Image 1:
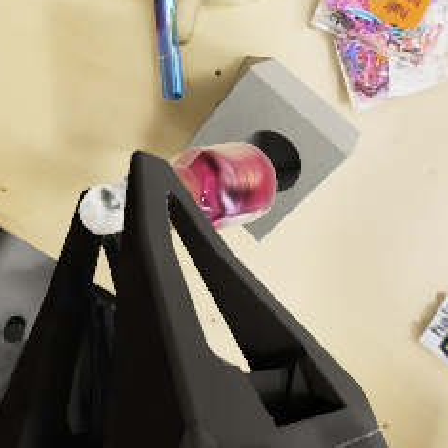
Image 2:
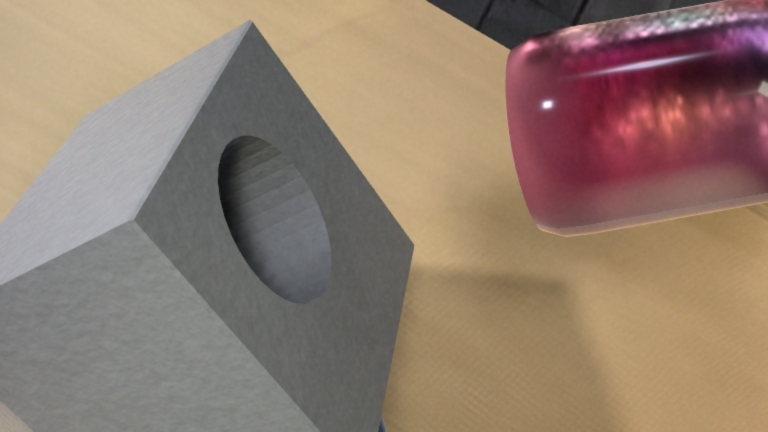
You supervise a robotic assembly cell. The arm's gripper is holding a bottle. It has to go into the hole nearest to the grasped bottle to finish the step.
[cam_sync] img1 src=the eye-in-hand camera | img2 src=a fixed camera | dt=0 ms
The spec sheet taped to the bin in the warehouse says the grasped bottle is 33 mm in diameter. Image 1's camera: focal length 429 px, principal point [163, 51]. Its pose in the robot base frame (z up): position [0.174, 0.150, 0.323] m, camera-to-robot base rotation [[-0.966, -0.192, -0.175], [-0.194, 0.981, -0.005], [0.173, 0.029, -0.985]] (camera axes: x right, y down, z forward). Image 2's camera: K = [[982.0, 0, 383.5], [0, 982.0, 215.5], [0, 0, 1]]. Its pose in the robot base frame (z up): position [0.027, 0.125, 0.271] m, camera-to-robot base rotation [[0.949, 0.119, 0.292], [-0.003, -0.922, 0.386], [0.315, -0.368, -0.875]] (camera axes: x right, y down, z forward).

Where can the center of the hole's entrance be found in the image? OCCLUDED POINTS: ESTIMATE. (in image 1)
[269, 161]
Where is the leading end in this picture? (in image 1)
[245, 179]
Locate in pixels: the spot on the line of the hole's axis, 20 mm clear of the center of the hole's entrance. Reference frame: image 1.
[257, 173]
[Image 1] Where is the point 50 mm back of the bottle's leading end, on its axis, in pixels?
[177, 193]
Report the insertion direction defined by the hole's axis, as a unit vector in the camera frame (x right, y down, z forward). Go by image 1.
[0.51, -0.08, 0.86]
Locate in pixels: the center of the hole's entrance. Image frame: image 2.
[278, 218]
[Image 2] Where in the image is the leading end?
[526, 140]
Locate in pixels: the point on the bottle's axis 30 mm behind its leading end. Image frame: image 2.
[718, 106]
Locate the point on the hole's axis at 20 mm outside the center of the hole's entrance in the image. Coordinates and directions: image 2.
[363, 178]
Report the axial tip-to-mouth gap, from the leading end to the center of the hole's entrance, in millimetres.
53.5 mm
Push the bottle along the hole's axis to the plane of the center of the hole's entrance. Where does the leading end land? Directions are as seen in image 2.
[269, 255]
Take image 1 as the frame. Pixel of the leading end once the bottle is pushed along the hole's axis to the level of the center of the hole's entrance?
[279, 147]
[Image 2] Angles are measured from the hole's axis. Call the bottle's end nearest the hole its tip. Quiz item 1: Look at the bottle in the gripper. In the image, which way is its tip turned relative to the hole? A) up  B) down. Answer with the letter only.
A
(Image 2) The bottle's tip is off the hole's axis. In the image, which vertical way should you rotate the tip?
Down
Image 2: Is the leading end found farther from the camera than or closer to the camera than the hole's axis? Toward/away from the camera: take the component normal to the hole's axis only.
Closer
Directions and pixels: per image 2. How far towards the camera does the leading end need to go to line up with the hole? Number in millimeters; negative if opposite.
-8.8
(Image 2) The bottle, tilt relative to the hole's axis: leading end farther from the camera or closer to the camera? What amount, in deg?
Closer, 4 deg
